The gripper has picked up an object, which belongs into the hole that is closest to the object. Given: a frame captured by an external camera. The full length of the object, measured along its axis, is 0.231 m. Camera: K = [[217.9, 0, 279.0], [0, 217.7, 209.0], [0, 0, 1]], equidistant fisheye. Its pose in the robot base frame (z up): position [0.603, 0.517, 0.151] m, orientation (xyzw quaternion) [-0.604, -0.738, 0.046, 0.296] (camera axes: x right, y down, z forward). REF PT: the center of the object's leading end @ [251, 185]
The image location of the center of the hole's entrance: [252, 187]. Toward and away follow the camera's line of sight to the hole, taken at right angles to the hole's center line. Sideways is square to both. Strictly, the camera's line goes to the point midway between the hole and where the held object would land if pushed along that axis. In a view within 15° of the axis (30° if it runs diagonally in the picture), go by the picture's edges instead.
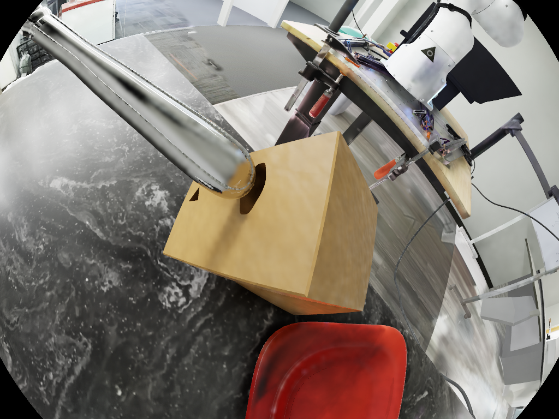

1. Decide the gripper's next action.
Tilt the object's back end 9° towards the camera, pivoting on its leading end. Then push it straight in.
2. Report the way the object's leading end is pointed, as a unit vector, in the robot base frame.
[0.09, 0.90, -0.42]
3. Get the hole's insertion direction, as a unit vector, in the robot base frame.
[0.00, 0.84, -0.55]
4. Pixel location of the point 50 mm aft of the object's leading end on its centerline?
[139, 100]
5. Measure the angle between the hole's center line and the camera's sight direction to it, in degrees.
55°
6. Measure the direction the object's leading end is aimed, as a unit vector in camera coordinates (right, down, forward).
[0.66, 0.50, 0.57]
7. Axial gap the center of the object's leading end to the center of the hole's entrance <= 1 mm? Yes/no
yes
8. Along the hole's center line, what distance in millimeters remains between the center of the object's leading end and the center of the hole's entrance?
1 mm
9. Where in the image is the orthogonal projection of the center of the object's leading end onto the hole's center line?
[251, 186]
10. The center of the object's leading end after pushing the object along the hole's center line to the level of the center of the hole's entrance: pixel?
[252, 187]
